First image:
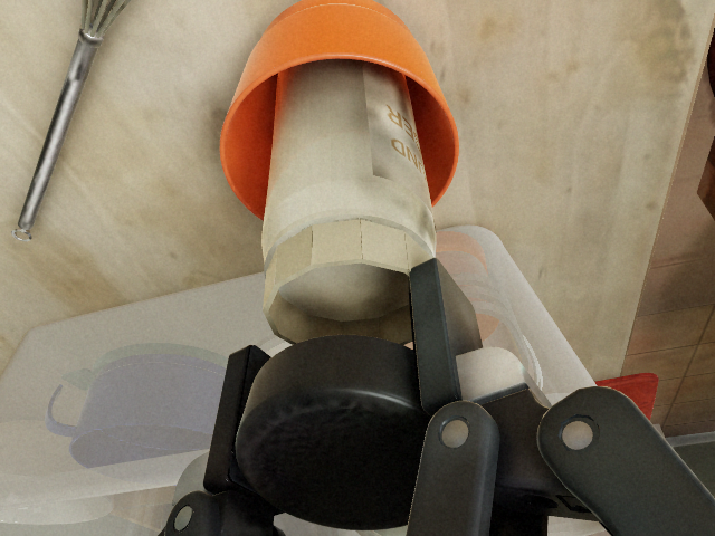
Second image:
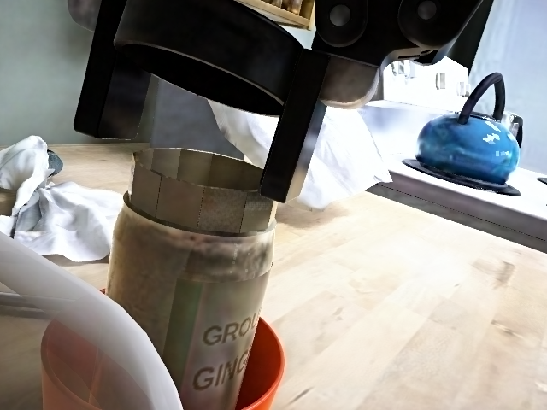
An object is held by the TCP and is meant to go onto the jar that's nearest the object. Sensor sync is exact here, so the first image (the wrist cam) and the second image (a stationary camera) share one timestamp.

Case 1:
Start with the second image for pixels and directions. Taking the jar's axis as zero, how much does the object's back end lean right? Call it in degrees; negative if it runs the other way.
+9
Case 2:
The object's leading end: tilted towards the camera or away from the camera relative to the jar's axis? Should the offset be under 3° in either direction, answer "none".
towards
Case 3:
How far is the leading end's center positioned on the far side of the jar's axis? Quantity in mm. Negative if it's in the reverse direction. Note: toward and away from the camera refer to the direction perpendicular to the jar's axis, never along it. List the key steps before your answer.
The second image: leading end at (205, 85), jar at (209, 167)
The first image: leading end at (355, 411), jar at (351, 314)
Let g be the gap along the axis, d the offset away from the second image's camera, and s the offset to the right in the second image
s ≈ -5.0 mm
In the second image it looks 20.9 mm out along the axis: 0.97 g + 0.23 d = 20.9
In the first image it looks 0.2 mm across the axis (right is positive): -0.81 d + 0.58 s = 0.2
Solving: g = 22.5 mm, d = -3.8 mm
So: -3.8
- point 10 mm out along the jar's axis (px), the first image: (352, 350)
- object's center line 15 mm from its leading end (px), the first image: (349, 469)
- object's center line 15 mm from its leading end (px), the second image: (223, 31)
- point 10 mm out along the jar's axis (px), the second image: (215, 133)
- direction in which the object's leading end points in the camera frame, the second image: [-0.32, 0.95, 0.03]
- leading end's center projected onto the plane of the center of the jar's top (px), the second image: (191, 167)
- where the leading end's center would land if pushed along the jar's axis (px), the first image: (352, 328)
